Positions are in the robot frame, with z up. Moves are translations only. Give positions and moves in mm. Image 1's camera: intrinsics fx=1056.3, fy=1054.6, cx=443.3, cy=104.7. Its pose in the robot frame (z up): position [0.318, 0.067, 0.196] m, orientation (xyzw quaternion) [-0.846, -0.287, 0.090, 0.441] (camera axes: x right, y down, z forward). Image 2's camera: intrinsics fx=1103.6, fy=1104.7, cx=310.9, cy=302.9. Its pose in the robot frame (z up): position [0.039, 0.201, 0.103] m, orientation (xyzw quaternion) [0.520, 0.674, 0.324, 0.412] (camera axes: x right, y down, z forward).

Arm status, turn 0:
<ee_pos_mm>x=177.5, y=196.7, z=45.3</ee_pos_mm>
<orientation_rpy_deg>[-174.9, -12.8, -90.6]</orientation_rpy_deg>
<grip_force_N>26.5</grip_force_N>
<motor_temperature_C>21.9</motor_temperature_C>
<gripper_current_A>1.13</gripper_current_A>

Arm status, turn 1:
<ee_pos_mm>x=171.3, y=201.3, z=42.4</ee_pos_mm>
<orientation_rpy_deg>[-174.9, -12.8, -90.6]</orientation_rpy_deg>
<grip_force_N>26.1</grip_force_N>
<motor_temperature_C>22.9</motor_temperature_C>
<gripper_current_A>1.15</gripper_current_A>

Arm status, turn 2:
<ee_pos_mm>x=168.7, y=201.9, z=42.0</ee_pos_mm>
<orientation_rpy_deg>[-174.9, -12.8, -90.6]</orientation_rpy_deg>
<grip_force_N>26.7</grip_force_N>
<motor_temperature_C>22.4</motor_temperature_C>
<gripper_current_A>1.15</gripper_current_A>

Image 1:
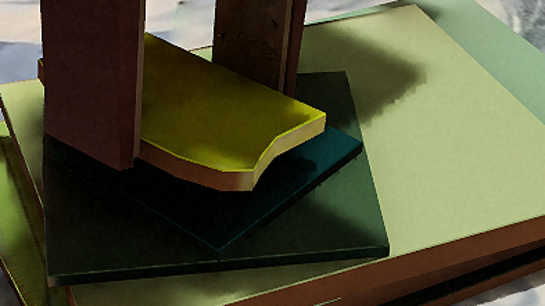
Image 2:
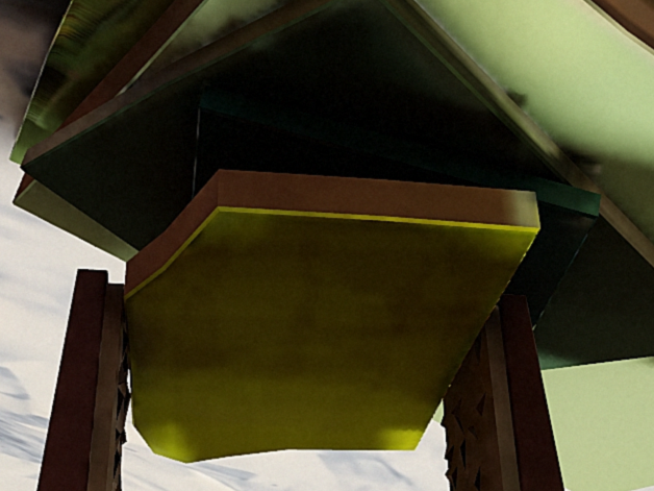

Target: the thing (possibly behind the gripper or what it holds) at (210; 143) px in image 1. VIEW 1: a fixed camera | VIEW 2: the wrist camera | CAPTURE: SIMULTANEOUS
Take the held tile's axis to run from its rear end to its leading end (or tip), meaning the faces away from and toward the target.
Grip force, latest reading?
26.7 N

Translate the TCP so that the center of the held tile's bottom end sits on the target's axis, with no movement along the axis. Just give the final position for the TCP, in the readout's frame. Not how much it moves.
x=170.3, y=210.0, z=42.0
